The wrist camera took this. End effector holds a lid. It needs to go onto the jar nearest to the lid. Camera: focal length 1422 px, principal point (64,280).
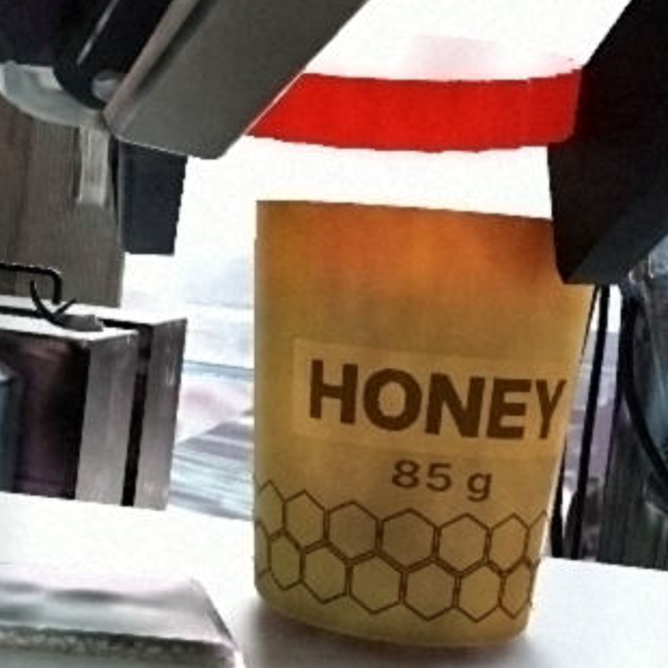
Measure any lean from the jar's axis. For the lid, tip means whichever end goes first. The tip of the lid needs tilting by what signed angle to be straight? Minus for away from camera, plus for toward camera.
+15°
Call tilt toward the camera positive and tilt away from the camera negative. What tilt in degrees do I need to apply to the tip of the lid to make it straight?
+15°
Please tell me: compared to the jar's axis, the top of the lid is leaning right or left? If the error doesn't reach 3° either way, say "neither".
neither
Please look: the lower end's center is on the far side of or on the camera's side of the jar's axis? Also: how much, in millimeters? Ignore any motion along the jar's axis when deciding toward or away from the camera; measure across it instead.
Unclear from this view: somewhere between 30.0 mm to the camera's side and 1.0 mm to the camera's side. A closer look or another angle would help.
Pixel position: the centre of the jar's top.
(424,212)
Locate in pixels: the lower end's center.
(361,113)
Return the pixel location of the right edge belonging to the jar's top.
(604,227)
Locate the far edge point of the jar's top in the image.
(420,217)
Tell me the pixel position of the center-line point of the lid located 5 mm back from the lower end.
(365,72)
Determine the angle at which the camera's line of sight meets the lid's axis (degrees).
81°
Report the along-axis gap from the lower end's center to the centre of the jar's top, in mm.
10.9 mm
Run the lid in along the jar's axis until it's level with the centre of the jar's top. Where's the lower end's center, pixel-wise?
(352,201)
